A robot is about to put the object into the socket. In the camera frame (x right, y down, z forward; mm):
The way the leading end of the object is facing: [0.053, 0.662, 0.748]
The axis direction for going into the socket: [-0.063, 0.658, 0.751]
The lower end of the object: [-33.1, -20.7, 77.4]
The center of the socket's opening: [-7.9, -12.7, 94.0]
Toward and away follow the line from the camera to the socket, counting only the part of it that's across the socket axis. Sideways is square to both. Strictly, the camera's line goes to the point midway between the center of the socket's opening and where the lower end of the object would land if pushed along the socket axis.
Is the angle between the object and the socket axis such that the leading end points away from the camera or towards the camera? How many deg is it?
2° towards
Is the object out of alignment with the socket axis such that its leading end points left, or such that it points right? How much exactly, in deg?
6° right
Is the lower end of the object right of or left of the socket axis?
left
